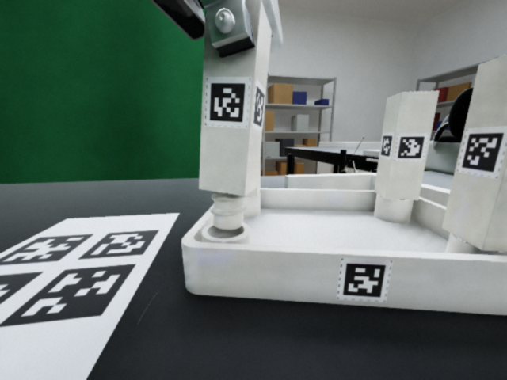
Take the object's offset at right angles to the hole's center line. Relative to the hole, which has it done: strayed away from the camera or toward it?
away
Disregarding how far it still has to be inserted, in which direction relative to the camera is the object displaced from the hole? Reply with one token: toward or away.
away
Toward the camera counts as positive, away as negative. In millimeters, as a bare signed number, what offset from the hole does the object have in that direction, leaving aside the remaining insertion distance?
-5.0
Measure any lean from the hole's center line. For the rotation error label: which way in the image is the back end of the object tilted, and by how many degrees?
Right, 5°
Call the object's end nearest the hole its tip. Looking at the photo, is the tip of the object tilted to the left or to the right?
To the left.
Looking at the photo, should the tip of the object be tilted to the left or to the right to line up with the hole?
To the right.
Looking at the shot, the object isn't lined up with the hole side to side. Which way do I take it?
Left
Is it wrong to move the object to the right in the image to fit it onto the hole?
Yes
